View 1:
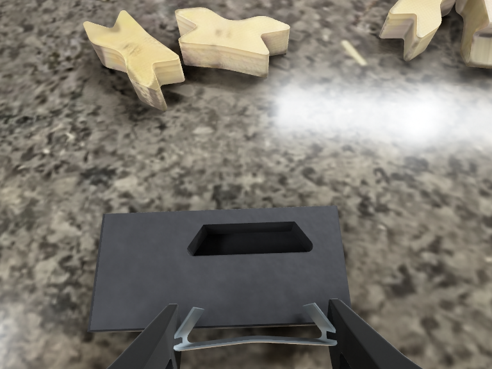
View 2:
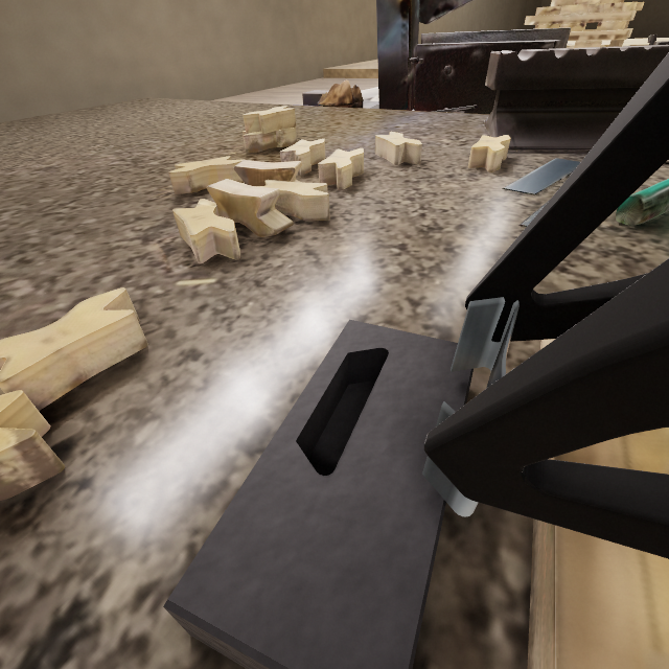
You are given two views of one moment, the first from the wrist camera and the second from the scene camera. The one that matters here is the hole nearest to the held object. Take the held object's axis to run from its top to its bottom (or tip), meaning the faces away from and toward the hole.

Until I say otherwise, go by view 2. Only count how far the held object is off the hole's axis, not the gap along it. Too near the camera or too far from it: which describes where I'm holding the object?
Too near the camera.
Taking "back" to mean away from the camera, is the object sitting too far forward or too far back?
too far forward
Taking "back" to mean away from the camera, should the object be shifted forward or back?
back
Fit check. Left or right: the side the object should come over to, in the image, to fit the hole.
Left
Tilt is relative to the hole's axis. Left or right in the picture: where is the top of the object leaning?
Right
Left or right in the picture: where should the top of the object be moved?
Left
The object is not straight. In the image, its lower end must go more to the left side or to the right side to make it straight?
right
